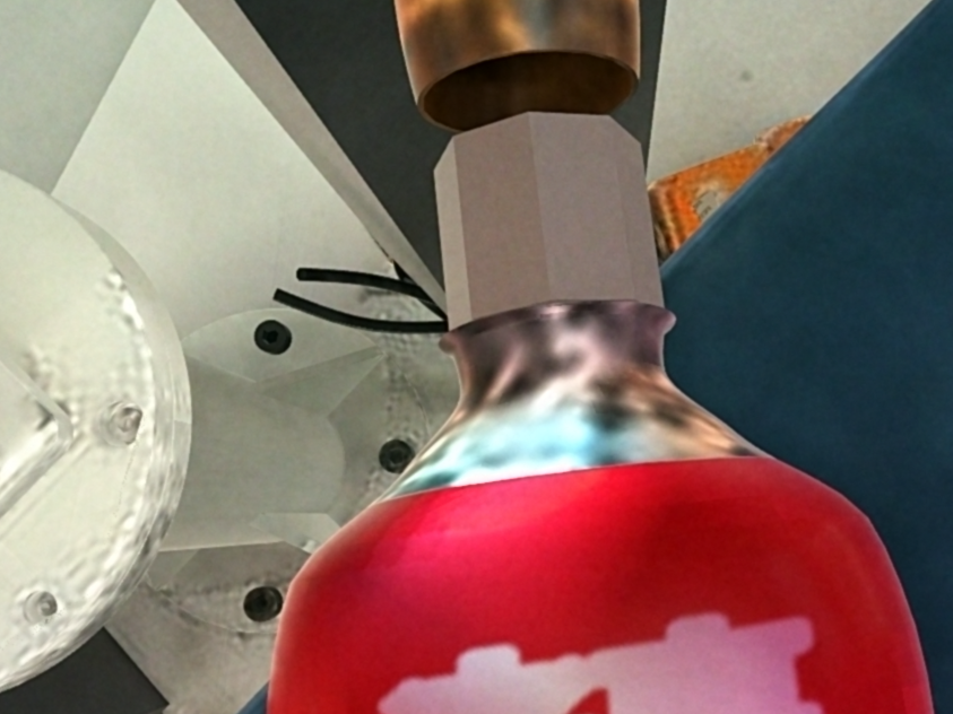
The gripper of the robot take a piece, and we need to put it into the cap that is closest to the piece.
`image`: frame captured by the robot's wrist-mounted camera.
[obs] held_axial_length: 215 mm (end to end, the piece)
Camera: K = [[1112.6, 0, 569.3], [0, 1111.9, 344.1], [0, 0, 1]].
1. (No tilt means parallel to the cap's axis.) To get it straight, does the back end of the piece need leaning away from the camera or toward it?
Away from the camera
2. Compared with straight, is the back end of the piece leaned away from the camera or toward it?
Toward the camera
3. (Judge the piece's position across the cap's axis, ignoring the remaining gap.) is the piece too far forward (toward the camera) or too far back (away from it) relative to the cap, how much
too far forward, 3.2 mm
